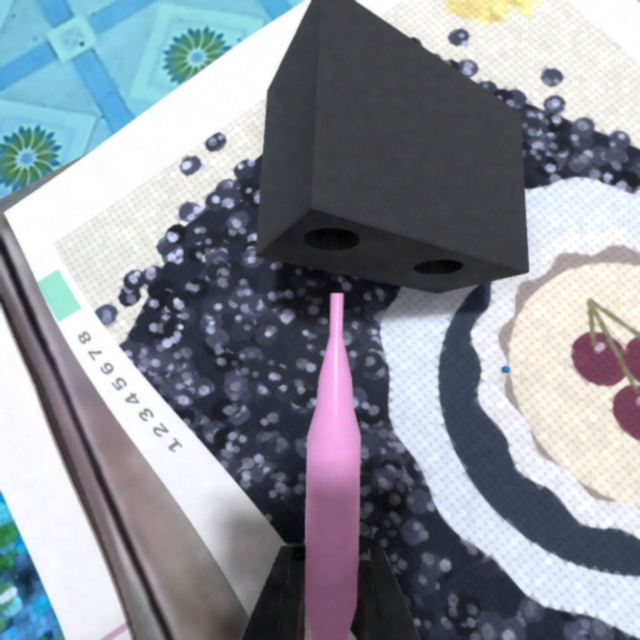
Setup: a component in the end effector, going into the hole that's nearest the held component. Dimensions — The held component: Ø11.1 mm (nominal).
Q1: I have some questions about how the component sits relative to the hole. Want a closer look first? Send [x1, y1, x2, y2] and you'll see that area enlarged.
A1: [130, 140, 460, 470]
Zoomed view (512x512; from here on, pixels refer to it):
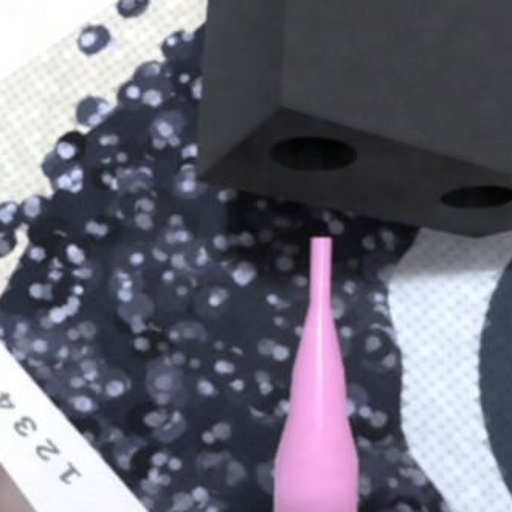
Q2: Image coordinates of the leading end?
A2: [321, 238]
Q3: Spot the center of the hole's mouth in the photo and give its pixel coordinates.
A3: [312, 155]
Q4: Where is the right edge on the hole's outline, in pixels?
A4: [357, 156]
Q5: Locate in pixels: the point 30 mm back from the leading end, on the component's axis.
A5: [316, 459]
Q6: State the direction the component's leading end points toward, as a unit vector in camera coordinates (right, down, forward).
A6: [0.02, -1.00, 0.05]
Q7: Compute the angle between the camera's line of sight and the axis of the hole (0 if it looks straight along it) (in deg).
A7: 67.9°
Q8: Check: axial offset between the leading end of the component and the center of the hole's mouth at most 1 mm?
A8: No
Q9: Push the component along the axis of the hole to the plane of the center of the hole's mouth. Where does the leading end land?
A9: [324, 147]
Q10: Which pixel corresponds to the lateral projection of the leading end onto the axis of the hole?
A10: [309, 243]
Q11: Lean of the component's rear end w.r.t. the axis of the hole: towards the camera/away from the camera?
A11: Away
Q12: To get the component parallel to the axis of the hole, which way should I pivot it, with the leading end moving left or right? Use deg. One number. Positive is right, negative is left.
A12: 0.9
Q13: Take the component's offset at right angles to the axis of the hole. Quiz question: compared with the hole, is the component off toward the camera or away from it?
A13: Toward it
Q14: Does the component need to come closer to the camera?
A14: No.
